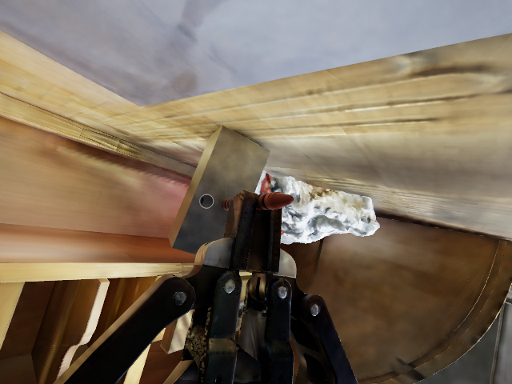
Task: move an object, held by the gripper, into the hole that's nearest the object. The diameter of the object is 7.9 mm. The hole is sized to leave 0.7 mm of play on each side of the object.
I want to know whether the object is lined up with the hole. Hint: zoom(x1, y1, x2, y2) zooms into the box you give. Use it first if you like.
zoom(170, 150, 270, 250)
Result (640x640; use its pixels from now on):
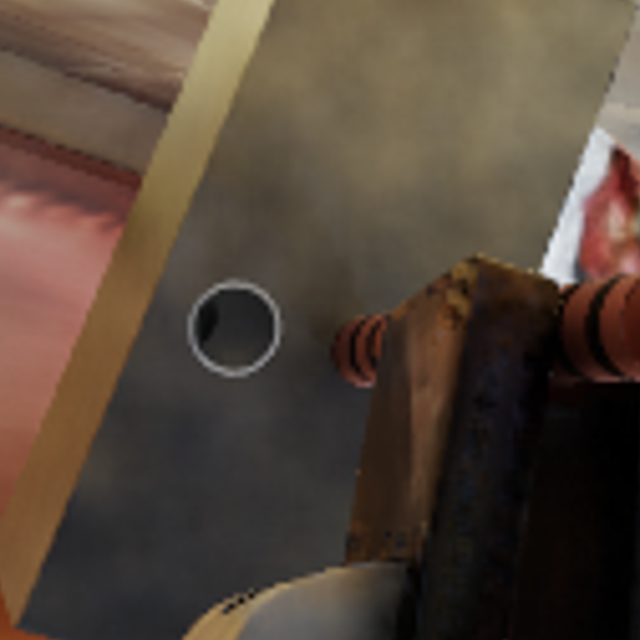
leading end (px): [361, 352]
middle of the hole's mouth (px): [235, 328]
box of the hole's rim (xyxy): [193, 286, 275, 369]
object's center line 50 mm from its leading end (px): [539, 336]
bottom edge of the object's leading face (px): [354, 384]
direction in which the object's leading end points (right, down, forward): [-0.42, 0.08, 0.90]

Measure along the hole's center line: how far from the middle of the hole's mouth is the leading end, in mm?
Unclear from nearly end-on: roughly 0 to 13 mm. A look from the side would help.
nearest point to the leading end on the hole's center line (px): [237, 328]
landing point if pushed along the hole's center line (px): [358, 351]

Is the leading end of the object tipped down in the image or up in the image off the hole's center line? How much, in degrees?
down, 5.3 deg

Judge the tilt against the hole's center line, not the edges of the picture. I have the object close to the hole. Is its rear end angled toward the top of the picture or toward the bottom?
Top

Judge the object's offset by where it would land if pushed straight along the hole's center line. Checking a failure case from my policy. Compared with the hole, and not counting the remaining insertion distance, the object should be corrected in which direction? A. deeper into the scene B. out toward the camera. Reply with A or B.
B

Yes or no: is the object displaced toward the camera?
No
